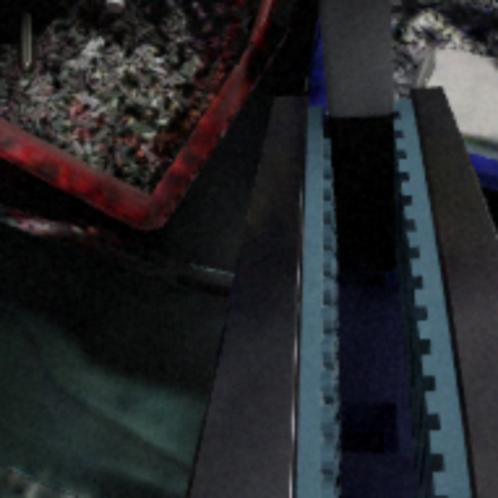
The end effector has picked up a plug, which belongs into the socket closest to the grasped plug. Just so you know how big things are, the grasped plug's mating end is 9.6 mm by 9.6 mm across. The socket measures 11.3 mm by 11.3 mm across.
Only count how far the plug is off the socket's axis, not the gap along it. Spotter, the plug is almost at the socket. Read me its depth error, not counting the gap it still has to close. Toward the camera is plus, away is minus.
+2 mm
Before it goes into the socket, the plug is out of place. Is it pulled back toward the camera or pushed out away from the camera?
Pulled back
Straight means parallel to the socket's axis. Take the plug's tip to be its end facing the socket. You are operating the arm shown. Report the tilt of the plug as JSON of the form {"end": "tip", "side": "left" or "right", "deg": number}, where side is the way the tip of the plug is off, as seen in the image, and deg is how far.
{"end": "tip", "side": "right", "deg": 12}
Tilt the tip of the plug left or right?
Left
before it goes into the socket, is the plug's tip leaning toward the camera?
yes
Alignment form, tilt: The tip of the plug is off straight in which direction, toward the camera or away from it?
The tip is off straight by 13° toward the camera.
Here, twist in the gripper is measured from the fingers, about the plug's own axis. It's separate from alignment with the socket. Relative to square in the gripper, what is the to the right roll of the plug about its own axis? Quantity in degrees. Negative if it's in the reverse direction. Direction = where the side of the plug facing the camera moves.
-2
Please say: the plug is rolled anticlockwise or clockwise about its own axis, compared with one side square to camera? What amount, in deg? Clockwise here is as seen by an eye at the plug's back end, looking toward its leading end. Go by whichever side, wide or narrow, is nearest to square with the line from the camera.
1 degree clockwise
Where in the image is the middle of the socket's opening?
[365, 257]
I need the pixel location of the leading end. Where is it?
[366, 256]
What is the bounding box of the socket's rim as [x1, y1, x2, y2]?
[331, 229, 400, 287]
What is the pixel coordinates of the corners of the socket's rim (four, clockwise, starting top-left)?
[331, 229], [396, 232], [400, 287], [331, 284]
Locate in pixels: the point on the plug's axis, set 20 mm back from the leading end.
[362, 152]
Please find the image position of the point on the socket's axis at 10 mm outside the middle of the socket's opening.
[373, 221]
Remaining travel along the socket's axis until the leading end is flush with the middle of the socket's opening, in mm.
4 mm
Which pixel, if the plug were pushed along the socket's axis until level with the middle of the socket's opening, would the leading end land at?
[363, 268]
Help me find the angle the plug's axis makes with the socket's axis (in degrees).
18
